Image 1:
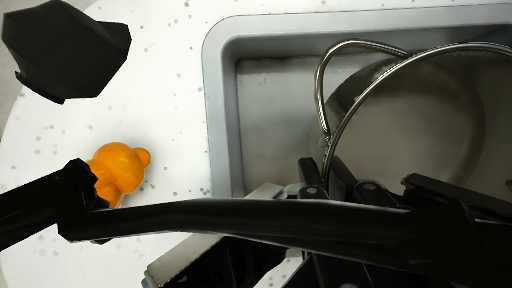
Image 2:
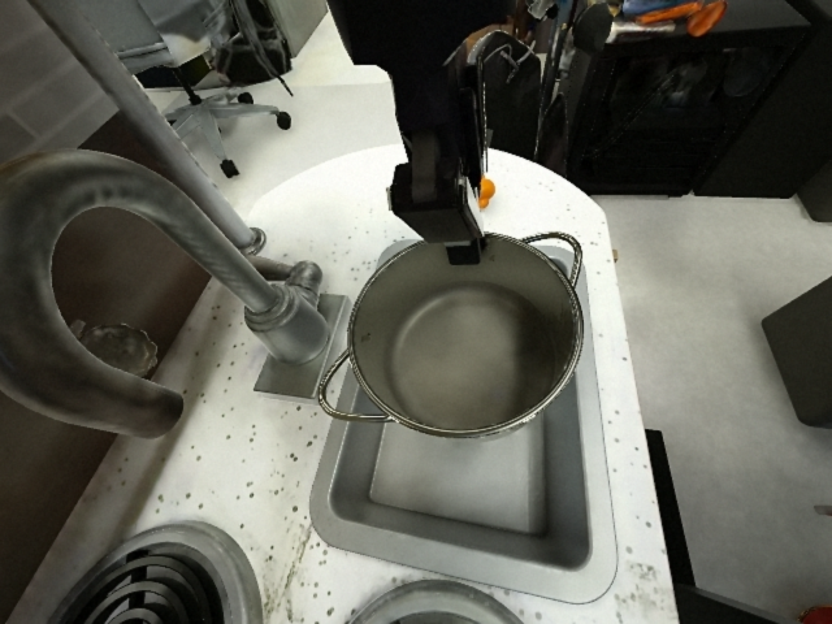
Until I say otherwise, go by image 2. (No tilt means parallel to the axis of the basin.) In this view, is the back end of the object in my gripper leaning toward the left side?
Yes
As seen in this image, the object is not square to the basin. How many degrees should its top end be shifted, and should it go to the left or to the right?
7 degrees, to the right
